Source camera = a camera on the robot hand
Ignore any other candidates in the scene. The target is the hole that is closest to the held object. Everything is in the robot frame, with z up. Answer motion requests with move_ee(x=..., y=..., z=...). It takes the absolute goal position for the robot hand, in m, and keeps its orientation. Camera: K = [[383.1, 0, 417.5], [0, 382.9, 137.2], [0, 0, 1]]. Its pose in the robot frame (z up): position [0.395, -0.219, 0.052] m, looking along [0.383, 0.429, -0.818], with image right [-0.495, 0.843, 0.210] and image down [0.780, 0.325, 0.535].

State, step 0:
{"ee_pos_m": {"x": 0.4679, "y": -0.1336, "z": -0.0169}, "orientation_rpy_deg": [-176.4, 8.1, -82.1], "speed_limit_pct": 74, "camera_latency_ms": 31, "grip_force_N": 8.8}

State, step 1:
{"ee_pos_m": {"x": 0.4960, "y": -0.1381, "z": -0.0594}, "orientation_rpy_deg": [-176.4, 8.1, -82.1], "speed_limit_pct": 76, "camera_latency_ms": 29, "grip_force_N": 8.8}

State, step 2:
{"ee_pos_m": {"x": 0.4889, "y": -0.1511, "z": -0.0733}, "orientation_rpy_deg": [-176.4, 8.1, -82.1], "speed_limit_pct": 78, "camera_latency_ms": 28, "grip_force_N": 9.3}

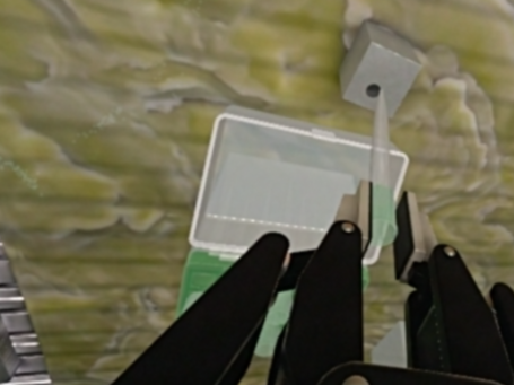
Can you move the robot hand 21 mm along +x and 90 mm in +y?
move_ee(x=0.5099, y=-0.0611, z=-0.0733)

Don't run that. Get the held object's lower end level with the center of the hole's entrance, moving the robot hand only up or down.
move_ee(x=0.4889, y=-0.1511, z=-0.0746)

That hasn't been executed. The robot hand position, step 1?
{"x": 0.4960, "y": -0.1381, "z": -0.0594}
